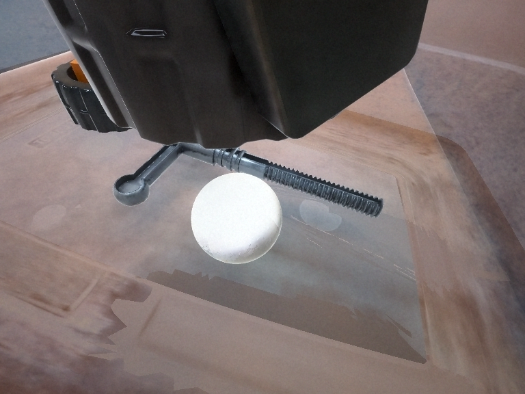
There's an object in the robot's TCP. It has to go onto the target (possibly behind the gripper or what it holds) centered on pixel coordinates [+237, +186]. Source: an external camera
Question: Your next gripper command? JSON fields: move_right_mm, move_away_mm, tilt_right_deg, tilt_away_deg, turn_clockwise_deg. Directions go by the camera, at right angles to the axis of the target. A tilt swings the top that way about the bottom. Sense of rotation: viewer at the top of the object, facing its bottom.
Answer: {"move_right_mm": 1.0, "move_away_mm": -5.5, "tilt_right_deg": 6, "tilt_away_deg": 1, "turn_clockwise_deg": 0}
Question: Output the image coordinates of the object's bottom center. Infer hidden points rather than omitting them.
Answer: (233, 79)
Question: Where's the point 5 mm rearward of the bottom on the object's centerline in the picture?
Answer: (230, 58)
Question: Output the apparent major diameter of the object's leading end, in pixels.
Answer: 249 px
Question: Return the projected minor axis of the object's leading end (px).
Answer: 108 px
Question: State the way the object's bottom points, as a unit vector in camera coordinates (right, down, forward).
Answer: [0.03, 0.66, 0.75]
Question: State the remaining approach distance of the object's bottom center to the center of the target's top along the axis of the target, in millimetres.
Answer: 33.7 mm
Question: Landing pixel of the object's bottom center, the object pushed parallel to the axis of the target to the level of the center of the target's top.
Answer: (234, 175)
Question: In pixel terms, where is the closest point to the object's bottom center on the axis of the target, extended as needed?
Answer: (237, 88)
